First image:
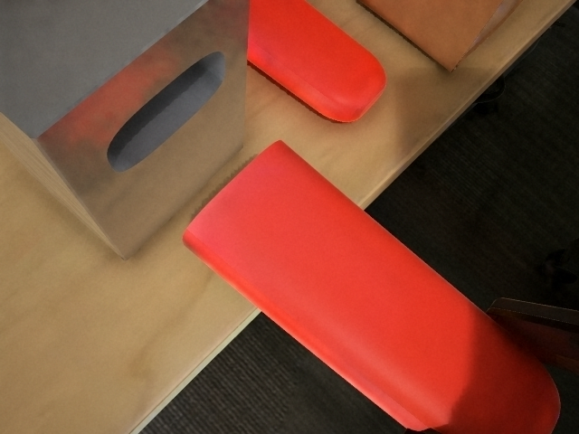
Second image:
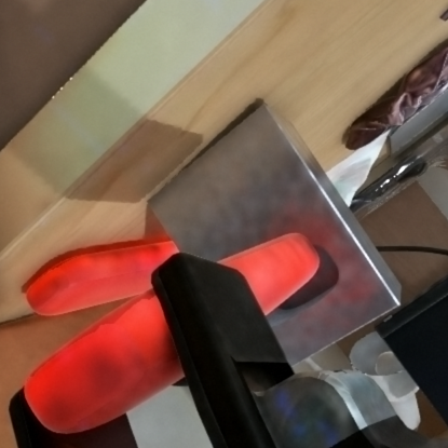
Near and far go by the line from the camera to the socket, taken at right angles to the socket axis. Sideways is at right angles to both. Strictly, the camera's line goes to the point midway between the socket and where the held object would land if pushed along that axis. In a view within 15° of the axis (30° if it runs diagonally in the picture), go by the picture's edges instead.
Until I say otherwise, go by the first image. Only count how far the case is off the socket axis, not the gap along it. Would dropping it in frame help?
No

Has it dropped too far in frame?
Yes

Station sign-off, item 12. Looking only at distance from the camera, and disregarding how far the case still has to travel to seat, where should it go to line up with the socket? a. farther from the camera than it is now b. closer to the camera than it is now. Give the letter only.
b

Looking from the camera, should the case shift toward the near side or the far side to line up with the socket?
Near side
